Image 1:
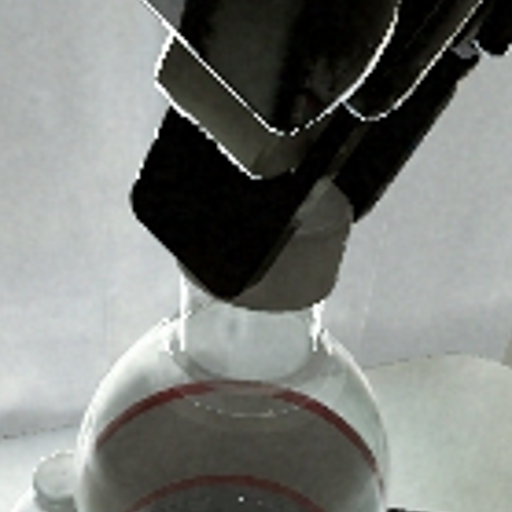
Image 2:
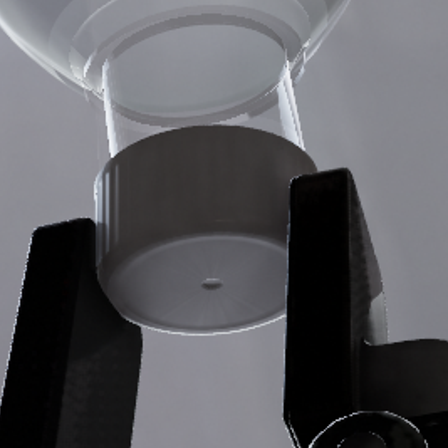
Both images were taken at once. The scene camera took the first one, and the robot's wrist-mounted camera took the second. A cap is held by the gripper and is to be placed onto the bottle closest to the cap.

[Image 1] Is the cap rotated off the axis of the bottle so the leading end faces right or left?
Left
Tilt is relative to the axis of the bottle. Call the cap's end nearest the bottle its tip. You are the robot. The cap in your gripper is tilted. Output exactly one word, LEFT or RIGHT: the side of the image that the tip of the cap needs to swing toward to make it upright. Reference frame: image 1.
RIGHT
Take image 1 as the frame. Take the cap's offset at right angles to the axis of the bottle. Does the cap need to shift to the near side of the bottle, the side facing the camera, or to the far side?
near
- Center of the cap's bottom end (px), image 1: (256, 259)
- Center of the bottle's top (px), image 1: (249, 333)
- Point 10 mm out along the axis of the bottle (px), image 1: (253, 289)
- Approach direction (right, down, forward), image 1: [-0.16, 0.73, 0.66]
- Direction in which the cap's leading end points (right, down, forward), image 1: [-0.26, 0.72, 0.64]
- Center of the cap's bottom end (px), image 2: (207, 189)
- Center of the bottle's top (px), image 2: (196, 79)
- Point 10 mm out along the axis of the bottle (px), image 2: (206, 146)
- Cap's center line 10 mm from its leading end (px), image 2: (210, 262)
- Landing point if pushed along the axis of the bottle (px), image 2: (192, 82)
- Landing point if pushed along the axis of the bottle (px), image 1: (249, 330)
